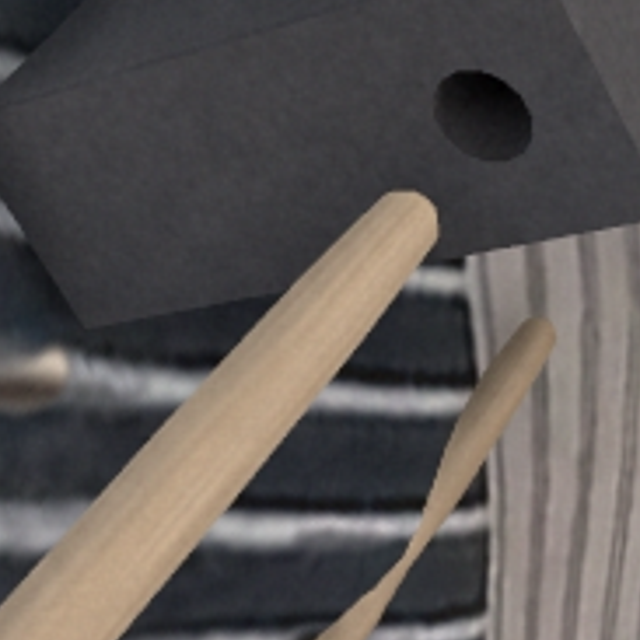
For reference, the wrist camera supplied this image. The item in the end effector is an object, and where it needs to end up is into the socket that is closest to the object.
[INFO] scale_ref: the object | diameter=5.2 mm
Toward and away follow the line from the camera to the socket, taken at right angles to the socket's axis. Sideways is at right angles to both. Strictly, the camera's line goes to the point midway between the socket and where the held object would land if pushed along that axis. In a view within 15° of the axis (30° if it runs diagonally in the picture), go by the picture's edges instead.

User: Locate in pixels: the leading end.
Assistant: (415, 211)

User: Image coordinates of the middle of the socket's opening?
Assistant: (482, 116)

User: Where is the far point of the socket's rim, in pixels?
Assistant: (458, 149)

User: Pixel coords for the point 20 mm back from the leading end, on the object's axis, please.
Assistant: (235, 418)

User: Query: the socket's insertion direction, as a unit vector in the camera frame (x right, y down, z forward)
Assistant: [0.48, -0.59, 0.65]

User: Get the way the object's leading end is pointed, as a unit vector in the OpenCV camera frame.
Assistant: [0.52, -0.56, 0.64]

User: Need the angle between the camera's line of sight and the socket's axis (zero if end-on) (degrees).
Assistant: 42.2

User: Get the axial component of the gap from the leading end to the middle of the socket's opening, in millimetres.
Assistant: 9

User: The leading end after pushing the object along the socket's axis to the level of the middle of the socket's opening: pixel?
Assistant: (481, 124)

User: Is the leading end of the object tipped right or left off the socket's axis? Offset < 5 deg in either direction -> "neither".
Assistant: neither

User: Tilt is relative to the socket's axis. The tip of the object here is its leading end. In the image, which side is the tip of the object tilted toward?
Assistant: Right

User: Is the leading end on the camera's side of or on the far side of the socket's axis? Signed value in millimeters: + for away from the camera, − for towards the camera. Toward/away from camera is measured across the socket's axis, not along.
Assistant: 1
